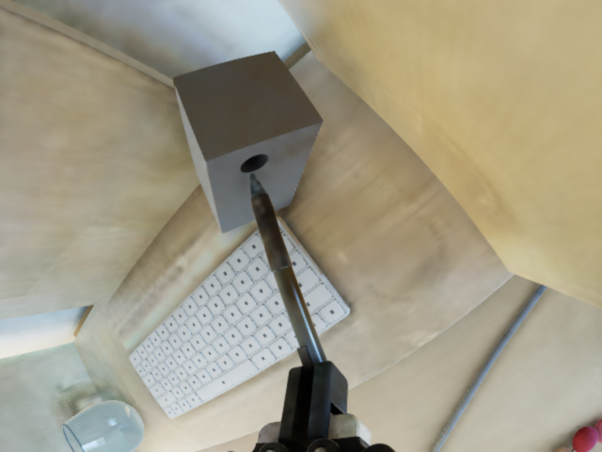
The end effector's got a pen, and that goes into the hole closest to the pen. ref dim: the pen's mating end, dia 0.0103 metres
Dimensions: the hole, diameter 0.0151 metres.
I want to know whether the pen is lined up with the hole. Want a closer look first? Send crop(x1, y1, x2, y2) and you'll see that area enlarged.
crop(210, 140, 330, 260)
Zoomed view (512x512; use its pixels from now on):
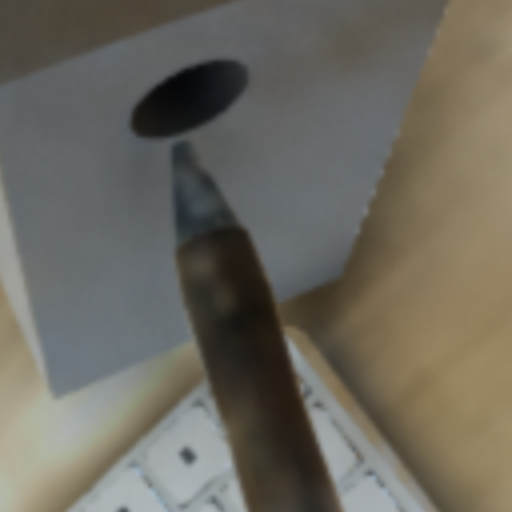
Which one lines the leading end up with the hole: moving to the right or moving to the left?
right
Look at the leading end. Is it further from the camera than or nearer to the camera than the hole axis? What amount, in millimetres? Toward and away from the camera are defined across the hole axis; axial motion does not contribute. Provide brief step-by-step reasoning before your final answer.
Leading end at (180,144), hole at (190,100)
Gap along the axis ≈ 2.1 mm
Pushed straight in, it lands at (173,129)
Its miss has a component of 18.6 px further from the camera
Scale that way ≈ 3.71 px/mm
Offset = 18.6 / 3.71 = 5.0 mm
So: 5.0 mm further
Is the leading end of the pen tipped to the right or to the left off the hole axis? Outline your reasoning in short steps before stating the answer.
Leading end at (180,144)
30 mm back along its center line: (255,380)
If it were straight, that would be at (290,364)
The difference has a component of 38.6 px to the left
At about 8.92 px/mm, that's 38.6 / 8.92 = 4.3 mm
Its back end leans asin(4.3 / 30) = 8° that way, so its leading end points to the right
So: right
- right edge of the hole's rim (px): (249,70)
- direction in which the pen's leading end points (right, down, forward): [-0.33, -0.93, 0.19]
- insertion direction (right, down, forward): [-0.46, -0.87, 0.20]
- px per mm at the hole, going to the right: 8.6
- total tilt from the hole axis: 8 degrees
